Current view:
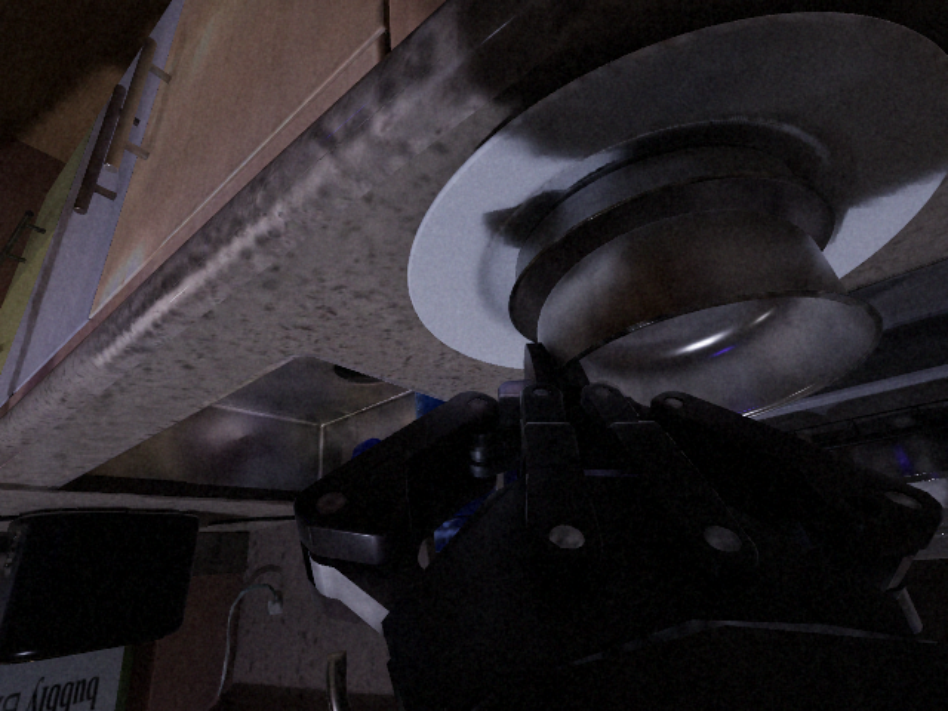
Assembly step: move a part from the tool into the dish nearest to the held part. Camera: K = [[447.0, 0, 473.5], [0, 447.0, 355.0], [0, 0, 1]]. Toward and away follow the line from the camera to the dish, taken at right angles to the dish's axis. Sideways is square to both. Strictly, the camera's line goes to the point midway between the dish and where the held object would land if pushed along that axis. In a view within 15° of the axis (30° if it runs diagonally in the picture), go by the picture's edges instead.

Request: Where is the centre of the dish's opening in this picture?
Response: (656, 290)

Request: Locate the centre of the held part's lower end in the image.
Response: (659, 294)

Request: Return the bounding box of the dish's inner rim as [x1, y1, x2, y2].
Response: [514, 179, 826, 352]

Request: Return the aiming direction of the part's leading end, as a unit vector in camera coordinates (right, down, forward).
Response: [-0.07, -0.87, 0.50]

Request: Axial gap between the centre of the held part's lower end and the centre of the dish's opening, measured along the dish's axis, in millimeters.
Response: 11.1 mm

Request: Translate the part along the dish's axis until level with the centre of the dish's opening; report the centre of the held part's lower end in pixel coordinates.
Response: (652, 272)

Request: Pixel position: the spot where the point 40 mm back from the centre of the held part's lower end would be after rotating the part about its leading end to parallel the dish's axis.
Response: (689, 385)

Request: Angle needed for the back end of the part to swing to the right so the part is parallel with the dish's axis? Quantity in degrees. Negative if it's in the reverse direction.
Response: -1

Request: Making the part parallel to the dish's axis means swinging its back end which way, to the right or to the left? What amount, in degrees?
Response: left, 1°

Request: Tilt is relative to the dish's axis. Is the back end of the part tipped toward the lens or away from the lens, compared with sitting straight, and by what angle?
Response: Toward the lens, 5°

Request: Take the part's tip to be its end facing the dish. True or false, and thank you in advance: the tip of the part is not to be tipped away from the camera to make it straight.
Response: True

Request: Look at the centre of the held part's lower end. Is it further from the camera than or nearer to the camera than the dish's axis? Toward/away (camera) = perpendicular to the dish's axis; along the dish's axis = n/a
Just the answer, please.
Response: nearer

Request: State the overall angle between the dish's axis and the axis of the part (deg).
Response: 5°
